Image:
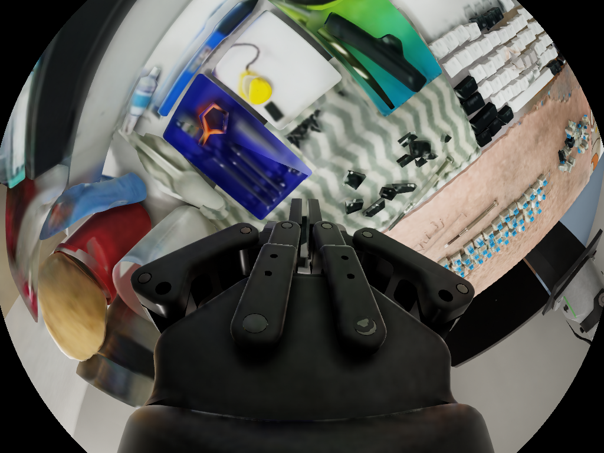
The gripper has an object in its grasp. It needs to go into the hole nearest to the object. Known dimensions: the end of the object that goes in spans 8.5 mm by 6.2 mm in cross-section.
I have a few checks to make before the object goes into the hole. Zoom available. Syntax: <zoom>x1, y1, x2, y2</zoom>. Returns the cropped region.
<zoom>270, 200, 370, 300</zoom>
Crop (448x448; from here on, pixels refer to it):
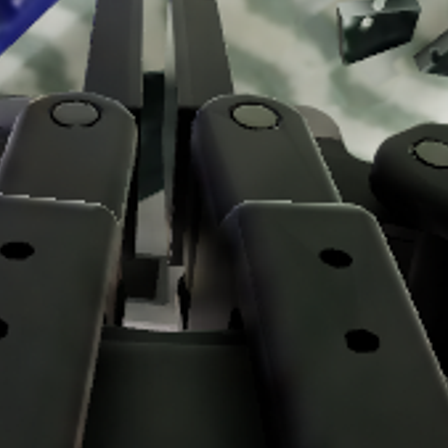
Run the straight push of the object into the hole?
Not yet. Turn the object 25.8° clockwise, as seen from its tail end. Then push it straight in.
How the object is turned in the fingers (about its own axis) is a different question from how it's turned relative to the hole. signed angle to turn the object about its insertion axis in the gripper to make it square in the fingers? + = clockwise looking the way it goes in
+24.3°
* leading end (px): x=137, y=191
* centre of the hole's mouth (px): x=125, y=275
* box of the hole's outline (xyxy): [86, 252, 161, 300]
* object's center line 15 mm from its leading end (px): x=146, y=113
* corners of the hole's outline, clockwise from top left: x=91, y=252, x=161, y=259, x=160, y=300, x=86, y=293
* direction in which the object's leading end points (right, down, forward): [-0.09, 0.82, 0.56]
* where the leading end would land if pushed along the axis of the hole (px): x=127, y=276
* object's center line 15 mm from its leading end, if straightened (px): x=146, y=114
